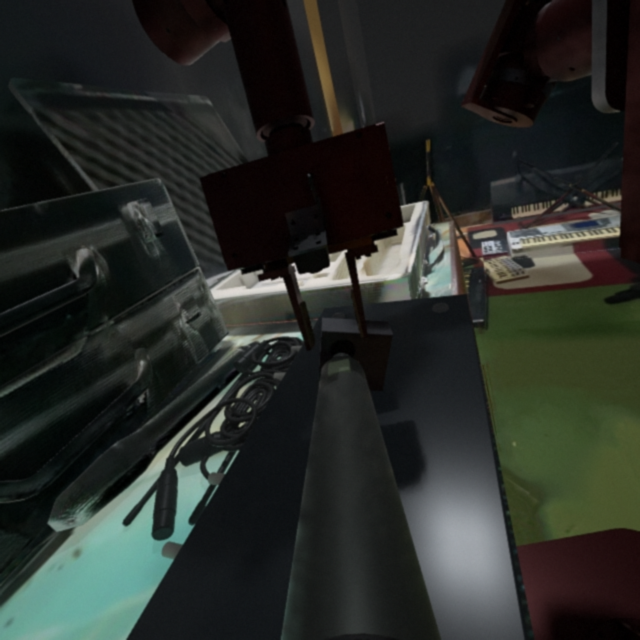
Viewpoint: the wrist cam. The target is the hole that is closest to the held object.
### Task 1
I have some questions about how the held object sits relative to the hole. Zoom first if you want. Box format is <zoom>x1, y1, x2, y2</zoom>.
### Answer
<zoom>260, 280, 410, 430</zoom>
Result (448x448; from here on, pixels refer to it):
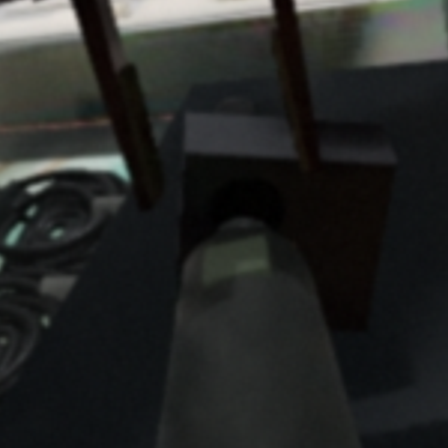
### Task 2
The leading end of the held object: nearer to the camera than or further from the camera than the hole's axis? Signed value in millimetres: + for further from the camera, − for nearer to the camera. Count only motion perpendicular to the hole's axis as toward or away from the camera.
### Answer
6
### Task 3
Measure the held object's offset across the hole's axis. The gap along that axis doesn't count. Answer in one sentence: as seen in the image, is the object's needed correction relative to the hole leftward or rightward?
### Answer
Its needed correction is rightward.
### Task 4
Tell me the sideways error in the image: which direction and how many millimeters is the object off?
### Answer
Left, 2 mm
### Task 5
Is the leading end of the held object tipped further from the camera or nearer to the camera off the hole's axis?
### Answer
Further
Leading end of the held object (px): (244, 251)
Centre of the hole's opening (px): (246, 212)
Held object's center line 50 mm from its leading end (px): (248, 315)
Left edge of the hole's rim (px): (208, 215)
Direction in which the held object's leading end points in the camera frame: [0.04, -0.20, 0.98]
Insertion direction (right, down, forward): [0.01, -0.45, 0.89]
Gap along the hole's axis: 13 mm
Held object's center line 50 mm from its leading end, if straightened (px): (252, 360)
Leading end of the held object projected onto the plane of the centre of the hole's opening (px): (242, 228)
